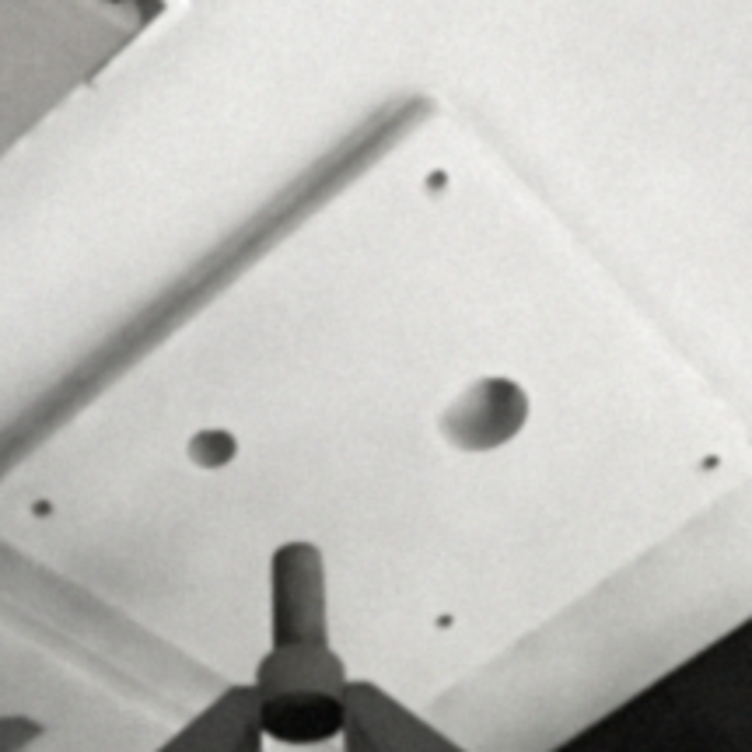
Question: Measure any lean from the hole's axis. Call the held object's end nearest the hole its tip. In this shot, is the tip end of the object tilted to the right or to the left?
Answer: It's tilted to the right.
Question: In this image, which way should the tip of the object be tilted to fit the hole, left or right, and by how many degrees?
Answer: Left, 9 degrees
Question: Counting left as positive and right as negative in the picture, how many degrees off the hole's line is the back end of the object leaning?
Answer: 9°
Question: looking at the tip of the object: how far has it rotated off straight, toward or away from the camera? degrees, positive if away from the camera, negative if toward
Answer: -3°
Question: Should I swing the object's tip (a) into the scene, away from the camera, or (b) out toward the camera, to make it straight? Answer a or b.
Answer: a
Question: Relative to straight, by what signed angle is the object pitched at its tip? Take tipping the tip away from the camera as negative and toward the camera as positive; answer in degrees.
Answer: +3°
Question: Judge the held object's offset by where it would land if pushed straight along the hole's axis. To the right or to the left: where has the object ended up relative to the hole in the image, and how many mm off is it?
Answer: To the right, 10.0 mm
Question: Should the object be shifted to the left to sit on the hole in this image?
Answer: Yes
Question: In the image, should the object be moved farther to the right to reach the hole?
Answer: No
